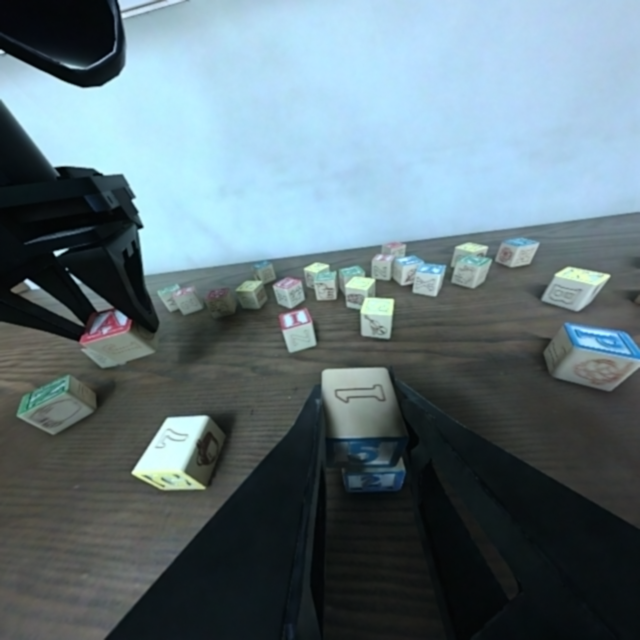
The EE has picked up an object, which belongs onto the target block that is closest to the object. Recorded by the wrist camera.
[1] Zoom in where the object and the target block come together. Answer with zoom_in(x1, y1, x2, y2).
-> zoom_in(290, 370, 450, 530)
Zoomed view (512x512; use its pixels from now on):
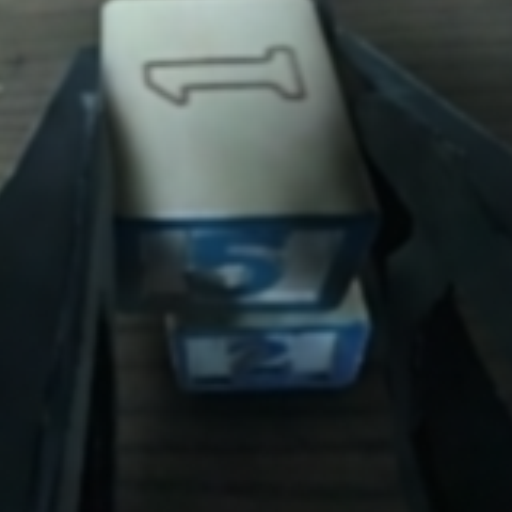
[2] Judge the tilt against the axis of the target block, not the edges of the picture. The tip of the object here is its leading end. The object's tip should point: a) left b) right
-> b
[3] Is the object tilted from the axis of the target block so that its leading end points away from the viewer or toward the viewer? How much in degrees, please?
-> 1 degree away
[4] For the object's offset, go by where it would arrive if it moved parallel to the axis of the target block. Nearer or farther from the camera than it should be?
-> nearer
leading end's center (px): [211, 198]
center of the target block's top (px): [249, 216]
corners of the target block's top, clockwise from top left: [156, 134], [312, 123], [369, 324], [171, 332]
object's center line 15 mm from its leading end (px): [216, 148]
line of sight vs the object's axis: 24 degrees
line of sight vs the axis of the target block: 24 degrees
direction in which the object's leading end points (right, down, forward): [0.06, 0.80, 0.60]
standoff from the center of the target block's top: 11.2 mm
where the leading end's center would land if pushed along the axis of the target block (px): [213, 231]
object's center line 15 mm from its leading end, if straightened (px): [207, 147]
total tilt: 4 degrees
